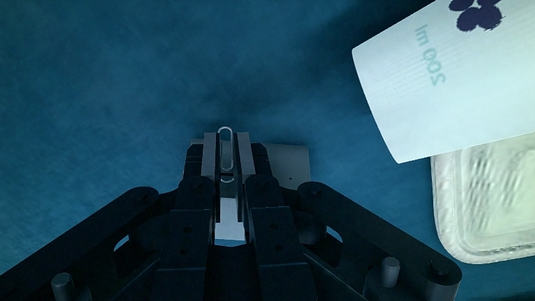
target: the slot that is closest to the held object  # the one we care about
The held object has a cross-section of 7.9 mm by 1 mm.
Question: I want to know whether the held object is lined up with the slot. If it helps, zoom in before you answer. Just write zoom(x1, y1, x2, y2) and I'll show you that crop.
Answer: zoom(150, 80, 270, 200)
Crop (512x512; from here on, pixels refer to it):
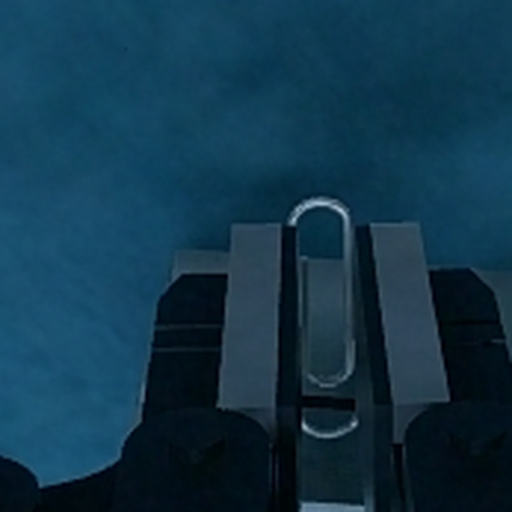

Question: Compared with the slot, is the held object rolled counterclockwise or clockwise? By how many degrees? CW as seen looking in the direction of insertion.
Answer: 8° counterclockwise

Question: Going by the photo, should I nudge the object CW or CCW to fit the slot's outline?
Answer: Nudge it 8° CW.

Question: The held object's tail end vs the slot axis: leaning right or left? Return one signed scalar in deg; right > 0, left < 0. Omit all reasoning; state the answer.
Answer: -2

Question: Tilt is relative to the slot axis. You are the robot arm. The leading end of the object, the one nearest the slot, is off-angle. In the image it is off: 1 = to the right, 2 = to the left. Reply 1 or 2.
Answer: 1

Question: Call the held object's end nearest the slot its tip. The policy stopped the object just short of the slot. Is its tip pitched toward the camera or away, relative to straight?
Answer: Its tip is pitched toward the camera.

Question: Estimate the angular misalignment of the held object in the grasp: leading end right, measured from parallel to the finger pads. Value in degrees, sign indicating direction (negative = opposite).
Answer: 0

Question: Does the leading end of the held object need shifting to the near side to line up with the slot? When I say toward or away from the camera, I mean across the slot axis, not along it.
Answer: no

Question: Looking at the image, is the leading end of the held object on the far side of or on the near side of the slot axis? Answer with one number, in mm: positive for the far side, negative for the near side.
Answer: -8.0

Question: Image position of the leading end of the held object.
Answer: x=328, y=437

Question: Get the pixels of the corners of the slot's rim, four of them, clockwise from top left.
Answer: x=290, y=394, x=368, y=399, x=367, y=411, x=288, y=406

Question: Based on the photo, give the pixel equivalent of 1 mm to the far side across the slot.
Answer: 5.9

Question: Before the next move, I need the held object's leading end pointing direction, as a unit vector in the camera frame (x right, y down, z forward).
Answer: [-0.03, 0.89, 0.46]

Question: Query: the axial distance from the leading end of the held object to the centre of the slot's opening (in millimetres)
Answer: 2.1

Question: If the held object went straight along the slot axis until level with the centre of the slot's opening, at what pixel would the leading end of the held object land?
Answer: x=328, y=451
